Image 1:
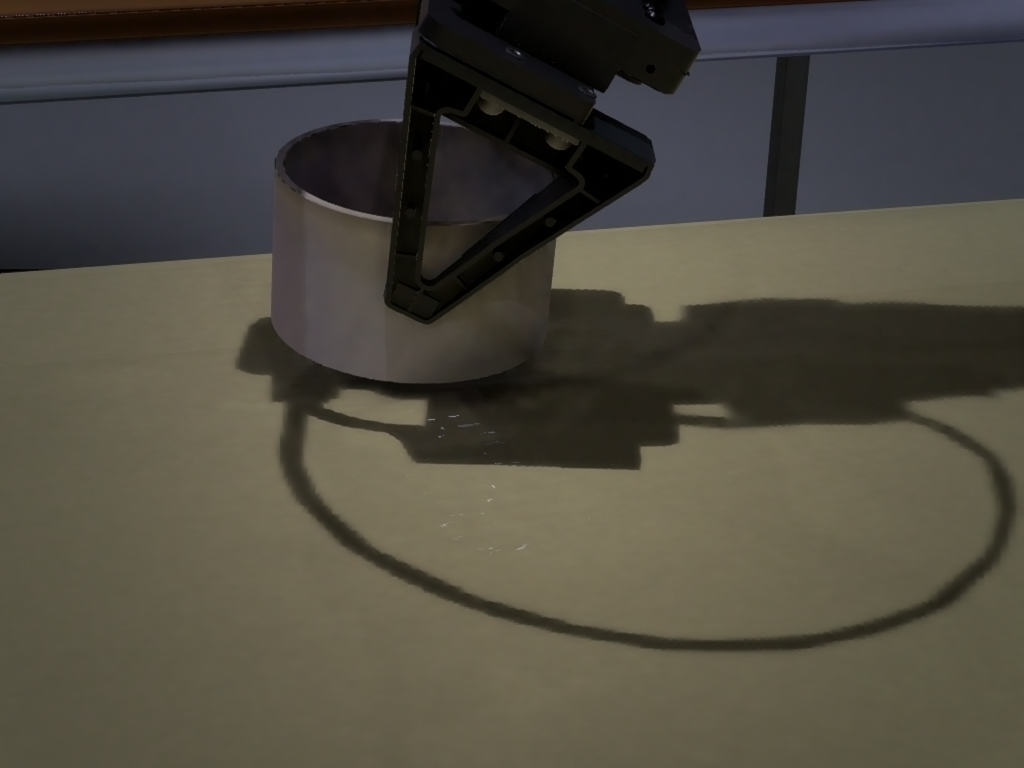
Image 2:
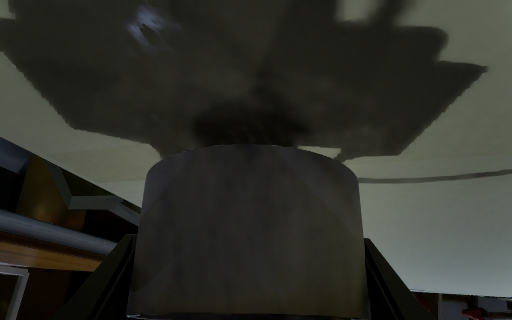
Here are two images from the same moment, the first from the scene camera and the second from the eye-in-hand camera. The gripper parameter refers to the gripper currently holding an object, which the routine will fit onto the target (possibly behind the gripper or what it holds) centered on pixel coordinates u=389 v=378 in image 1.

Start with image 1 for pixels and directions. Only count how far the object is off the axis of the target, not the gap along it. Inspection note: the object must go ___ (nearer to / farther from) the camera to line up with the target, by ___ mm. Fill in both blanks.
Nearer to, 3 mm
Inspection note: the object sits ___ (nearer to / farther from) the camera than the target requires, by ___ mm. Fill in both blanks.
Farther from, 3 mm
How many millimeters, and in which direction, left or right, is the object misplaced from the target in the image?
6 mm, right
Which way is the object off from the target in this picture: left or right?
right
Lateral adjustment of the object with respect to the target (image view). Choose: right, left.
Left
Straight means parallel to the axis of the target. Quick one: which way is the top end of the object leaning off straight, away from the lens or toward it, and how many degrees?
Toward the lens, 3°
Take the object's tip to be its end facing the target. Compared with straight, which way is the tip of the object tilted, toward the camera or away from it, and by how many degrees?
Away from the camera, 3°
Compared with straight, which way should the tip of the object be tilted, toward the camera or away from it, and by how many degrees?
Toward the camera, 3°
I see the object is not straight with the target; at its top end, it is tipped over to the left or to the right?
It is tipped to the right.
